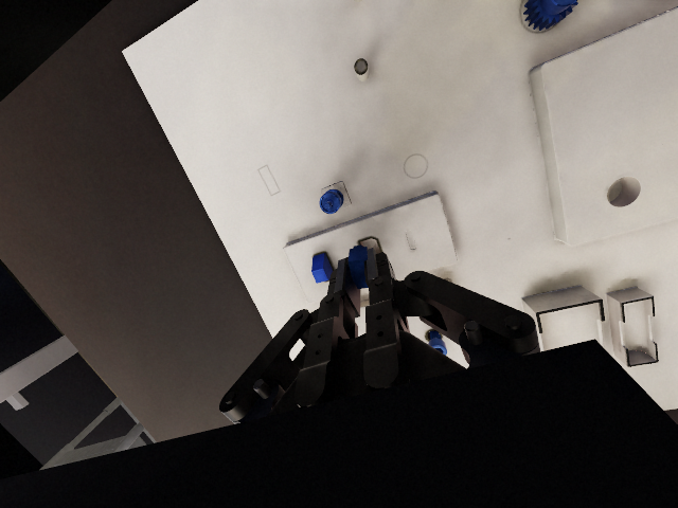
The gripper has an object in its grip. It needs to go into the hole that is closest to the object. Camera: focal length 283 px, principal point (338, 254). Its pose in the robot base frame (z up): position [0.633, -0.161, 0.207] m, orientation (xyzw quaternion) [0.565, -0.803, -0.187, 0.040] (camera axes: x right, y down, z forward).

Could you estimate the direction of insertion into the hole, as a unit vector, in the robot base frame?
[0.00, 0.00, -1.00]

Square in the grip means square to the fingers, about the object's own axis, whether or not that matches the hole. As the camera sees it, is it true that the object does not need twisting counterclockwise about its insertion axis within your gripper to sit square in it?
No

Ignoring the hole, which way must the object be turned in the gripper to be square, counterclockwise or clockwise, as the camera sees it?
It must be turned counterclockwise in the gripper.

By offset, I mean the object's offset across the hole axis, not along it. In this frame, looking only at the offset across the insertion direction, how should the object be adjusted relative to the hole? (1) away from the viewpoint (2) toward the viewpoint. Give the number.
2

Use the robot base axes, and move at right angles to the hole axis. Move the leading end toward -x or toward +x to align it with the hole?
-x

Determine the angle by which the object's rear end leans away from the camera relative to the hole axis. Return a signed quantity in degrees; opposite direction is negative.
+6.2

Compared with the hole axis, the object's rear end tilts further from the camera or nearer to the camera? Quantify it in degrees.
6.2° further

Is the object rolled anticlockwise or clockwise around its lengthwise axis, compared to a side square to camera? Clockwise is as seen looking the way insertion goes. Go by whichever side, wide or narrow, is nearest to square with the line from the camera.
anticlockwise

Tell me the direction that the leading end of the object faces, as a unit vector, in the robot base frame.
[0.14, 0.03, -0.99]
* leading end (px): (361, 255)
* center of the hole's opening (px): (372, 252)
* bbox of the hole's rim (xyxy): [360, 238, 382, 266]
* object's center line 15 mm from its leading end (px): (361, 266)
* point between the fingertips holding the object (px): (362, 270)
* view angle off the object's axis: 27.5°
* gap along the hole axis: 5.9 mm
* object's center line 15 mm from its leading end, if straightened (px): (359, 263)
